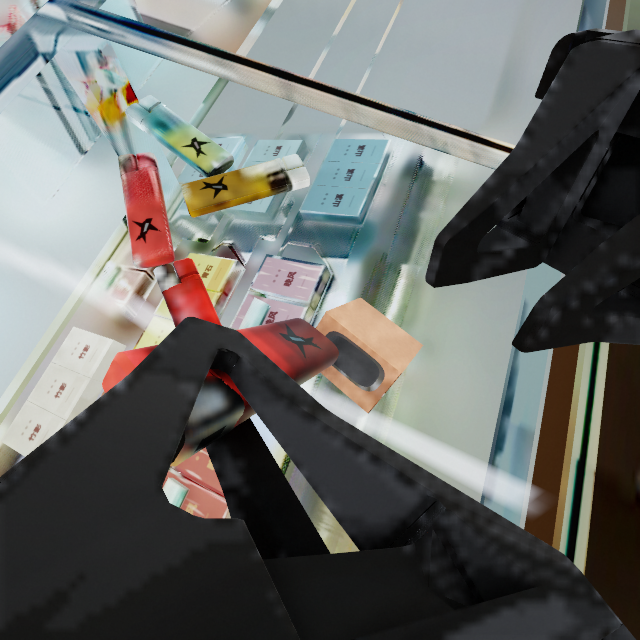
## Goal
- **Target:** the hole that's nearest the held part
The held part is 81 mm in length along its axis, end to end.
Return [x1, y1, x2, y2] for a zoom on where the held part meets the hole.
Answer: [90, 200, 420, 530]
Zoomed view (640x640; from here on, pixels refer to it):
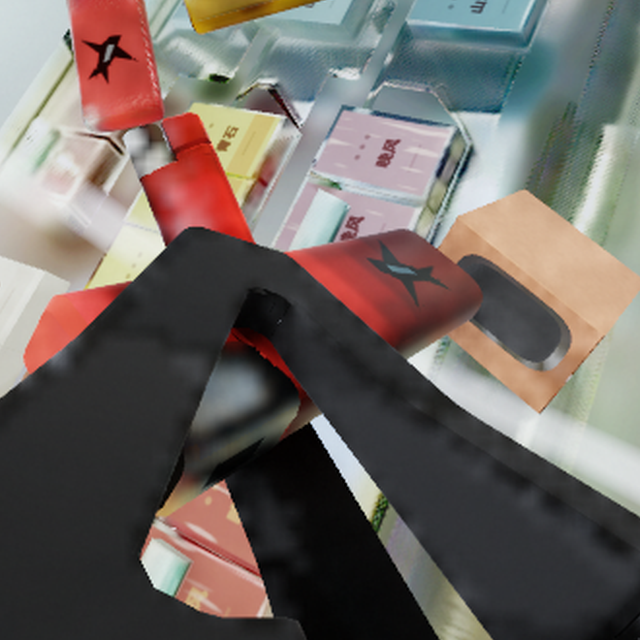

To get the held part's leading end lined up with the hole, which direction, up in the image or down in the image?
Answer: Down

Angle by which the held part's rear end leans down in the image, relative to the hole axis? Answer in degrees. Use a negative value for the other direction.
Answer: -7

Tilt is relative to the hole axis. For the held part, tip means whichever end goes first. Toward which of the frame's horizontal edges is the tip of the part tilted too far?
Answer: Toward the bottom edge

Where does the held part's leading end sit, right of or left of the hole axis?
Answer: Left

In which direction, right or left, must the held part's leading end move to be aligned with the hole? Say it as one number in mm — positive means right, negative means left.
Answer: 9.6

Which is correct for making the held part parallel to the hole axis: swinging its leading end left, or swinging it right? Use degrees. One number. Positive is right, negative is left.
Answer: 5

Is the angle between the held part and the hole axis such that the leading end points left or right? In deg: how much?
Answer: Left, 5°
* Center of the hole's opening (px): (506, 312)
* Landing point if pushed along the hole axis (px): (466, 256)
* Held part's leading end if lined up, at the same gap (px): (477, 334)
